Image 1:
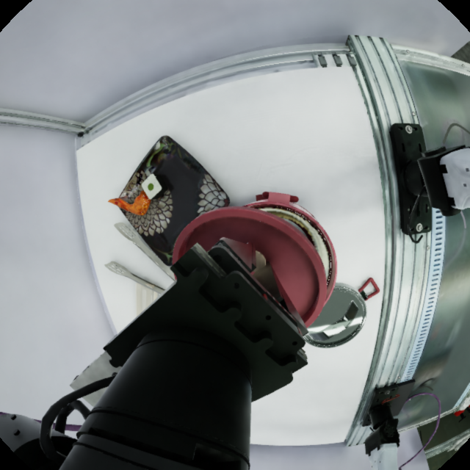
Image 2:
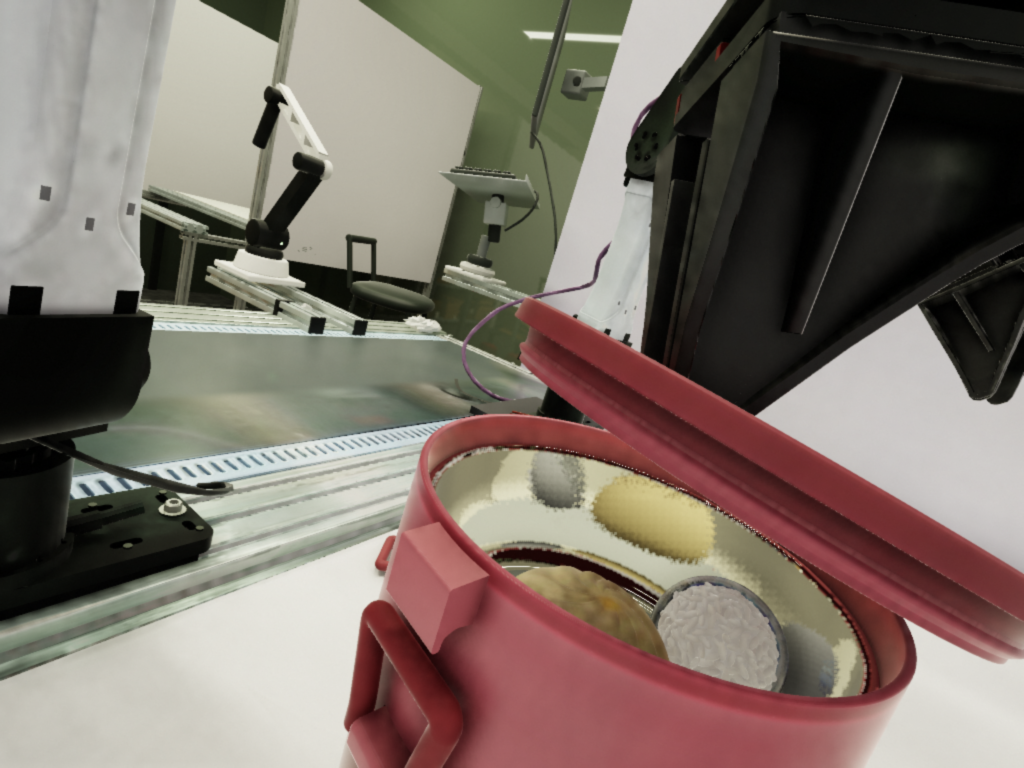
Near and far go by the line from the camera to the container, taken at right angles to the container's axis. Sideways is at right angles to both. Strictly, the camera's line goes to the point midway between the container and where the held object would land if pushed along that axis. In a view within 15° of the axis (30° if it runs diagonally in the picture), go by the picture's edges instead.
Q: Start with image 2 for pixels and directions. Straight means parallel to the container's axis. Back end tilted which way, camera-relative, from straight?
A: Away from the camera.

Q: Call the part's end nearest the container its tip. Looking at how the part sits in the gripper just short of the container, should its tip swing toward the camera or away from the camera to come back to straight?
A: Its tip should swing 10.9° away from the camera.

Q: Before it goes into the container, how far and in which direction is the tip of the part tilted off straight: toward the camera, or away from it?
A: 10.9° toward the camera

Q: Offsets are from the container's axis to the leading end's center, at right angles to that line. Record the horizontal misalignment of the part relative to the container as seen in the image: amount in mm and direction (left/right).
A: 15 mm right

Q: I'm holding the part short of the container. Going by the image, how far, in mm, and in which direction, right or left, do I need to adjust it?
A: 15 mm, left

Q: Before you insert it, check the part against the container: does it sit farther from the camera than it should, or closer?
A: Closer

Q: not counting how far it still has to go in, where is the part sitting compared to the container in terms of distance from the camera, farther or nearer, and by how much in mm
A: nearer, 6 mm

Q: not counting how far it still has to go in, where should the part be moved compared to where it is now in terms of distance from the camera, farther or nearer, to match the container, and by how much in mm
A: farther, 6 mm

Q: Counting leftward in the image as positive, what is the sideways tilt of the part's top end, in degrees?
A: -10.2°

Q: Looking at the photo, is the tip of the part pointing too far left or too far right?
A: It's pointing too far left.

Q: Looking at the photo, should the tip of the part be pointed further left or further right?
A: It should be pointed further right.
